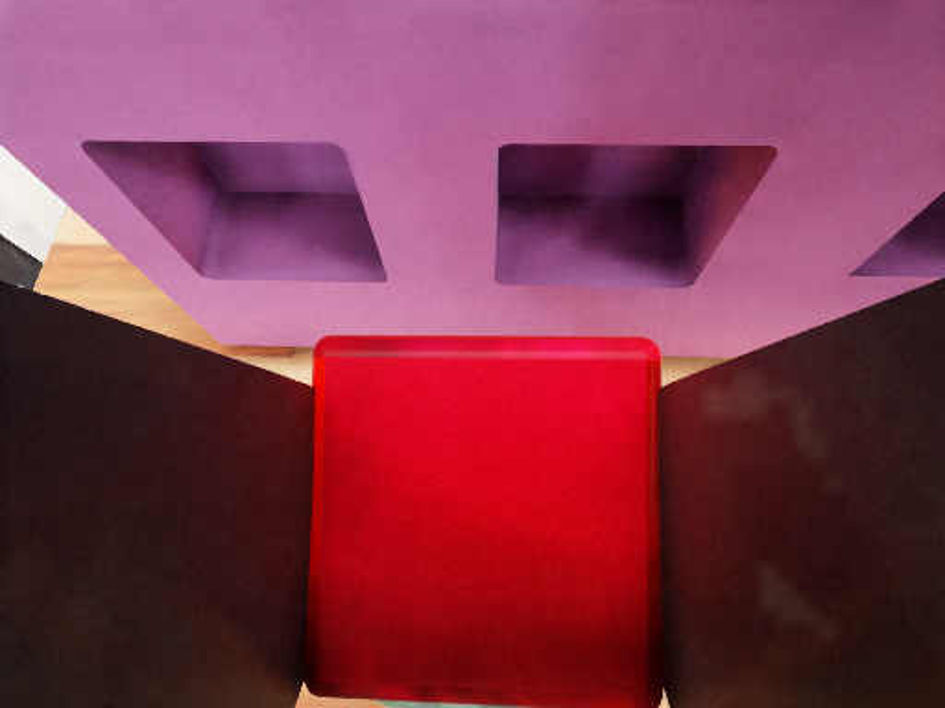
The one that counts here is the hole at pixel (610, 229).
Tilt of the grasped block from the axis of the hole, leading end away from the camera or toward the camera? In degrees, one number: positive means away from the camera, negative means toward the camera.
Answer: -19
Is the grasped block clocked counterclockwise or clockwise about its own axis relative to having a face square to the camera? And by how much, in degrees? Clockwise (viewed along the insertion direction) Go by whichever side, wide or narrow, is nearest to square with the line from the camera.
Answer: counterclockwise, 2°
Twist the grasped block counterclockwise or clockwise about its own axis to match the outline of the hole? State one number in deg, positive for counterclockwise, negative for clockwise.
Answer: -1
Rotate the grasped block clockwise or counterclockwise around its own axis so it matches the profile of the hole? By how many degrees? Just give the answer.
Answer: clockwise, 1°
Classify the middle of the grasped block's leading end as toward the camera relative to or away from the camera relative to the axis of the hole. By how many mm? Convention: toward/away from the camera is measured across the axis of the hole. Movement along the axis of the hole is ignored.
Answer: toward, 11 mm
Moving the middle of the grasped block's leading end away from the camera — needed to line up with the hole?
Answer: yes
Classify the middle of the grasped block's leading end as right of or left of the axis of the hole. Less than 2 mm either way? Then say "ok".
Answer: left
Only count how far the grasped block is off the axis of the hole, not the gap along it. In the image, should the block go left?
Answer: No
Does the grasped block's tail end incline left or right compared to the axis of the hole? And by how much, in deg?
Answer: left, 1°
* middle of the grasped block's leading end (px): (489, 346)
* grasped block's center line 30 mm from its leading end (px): (486, 634)
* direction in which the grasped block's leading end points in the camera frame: [0.01, -1.00, 0.06]
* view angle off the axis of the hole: 55°
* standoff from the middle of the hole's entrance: 22 mm
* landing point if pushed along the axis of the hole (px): (494, 181)
